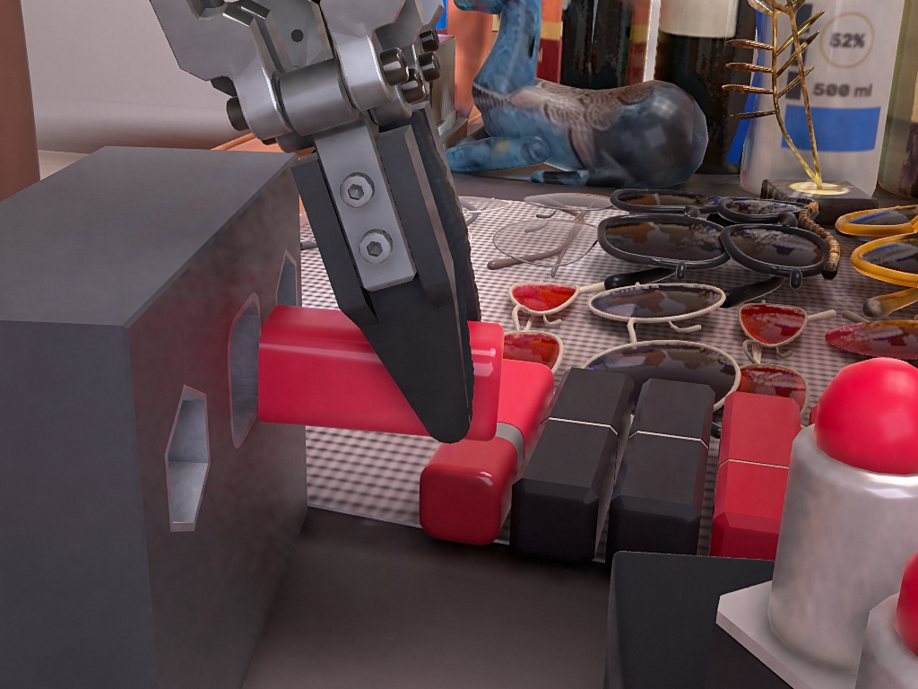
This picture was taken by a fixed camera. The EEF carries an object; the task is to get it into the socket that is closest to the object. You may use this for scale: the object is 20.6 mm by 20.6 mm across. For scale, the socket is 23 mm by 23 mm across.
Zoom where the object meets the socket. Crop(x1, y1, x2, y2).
crop(170, 120, 550, 500)
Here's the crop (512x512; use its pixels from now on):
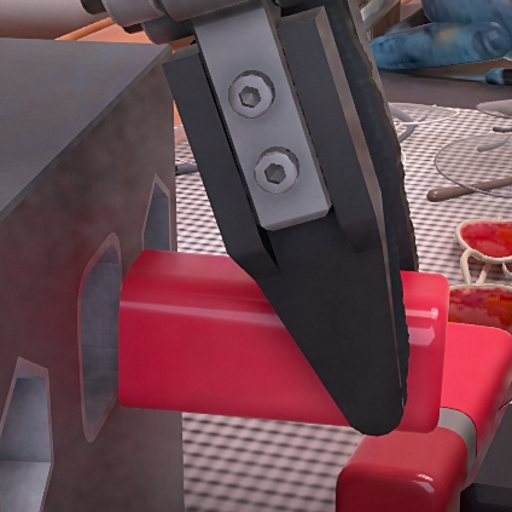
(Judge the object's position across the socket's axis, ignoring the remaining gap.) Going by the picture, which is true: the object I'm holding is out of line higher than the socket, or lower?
higher
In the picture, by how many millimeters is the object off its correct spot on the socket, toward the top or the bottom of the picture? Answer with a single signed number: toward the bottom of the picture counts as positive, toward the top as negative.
-1 mm
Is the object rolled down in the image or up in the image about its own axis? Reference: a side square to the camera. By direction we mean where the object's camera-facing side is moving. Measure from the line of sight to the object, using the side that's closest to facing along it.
down
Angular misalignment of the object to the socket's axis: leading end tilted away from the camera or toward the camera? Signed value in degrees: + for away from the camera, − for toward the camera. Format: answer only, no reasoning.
-1
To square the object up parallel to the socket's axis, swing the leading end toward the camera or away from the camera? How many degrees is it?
away, 1°
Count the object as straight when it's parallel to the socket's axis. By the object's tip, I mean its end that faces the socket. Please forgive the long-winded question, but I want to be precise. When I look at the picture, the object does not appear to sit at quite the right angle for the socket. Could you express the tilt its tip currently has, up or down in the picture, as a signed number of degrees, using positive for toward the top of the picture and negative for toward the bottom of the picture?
+2°
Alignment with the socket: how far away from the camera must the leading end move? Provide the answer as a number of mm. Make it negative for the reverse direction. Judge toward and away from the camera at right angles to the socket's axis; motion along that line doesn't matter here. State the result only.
-9
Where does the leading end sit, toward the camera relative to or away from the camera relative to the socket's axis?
away
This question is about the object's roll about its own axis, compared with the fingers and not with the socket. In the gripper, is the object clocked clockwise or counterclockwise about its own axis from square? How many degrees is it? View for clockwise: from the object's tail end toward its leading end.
clockwise, 1°
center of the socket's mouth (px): (102, 335)
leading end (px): (134, 326)
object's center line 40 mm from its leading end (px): (403, 349)
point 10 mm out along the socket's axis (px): (172, 338)
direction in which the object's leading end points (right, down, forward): [-1.00, -0.09, 0.04]
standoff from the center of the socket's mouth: 3 mm
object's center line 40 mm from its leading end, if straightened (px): (404, 338)
